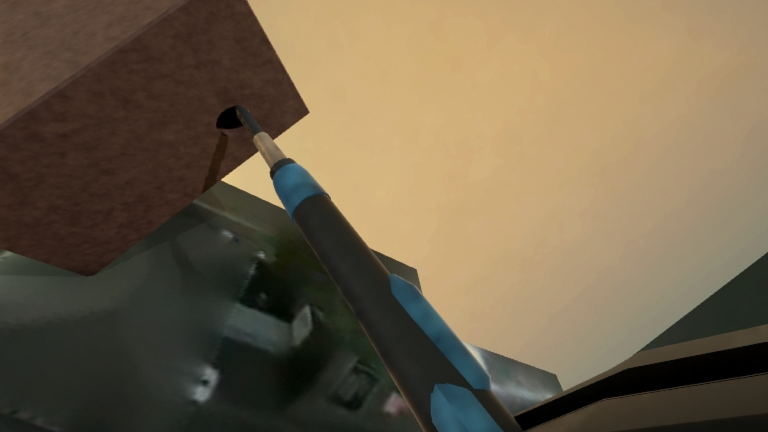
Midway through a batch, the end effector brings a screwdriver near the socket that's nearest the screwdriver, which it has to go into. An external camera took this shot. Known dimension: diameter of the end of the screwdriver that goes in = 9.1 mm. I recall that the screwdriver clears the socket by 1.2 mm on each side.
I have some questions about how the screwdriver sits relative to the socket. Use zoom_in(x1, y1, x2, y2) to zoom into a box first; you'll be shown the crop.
zoom_in(180, 20, 330, 170)
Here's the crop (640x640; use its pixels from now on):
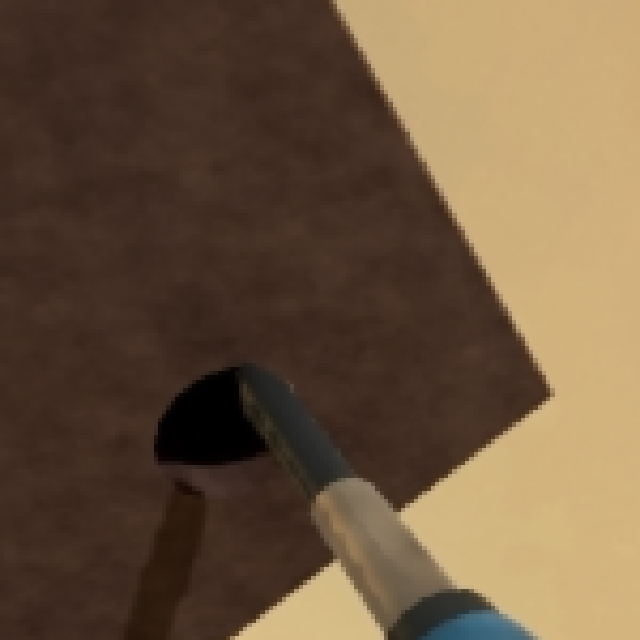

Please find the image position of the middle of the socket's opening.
(230, 434)

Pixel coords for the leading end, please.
(247, 371)

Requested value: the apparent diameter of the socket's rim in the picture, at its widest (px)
157

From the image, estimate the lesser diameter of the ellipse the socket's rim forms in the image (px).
121

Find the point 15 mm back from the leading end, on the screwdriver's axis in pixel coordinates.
(337, 497)

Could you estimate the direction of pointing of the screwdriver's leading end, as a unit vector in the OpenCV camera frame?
[-0.57, -0.69, 0.45]

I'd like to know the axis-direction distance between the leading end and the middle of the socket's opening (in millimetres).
1.7

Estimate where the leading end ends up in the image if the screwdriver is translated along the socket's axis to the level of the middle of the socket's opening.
(236, 358)

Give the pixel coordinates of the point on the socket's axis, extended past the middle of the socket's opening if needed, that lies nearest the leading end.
(240, 447)

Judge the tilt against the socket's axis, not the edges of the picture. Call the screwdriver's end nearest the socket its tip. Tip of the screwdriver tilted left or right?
Right

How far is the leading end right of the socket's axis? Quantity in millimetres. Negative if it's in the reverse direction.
+3.8

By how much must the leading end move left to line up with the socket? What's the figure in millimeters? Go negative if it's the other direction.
+3.8

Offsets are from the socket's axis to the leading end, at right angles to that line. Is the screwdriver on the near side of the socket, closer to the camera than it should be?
Yes
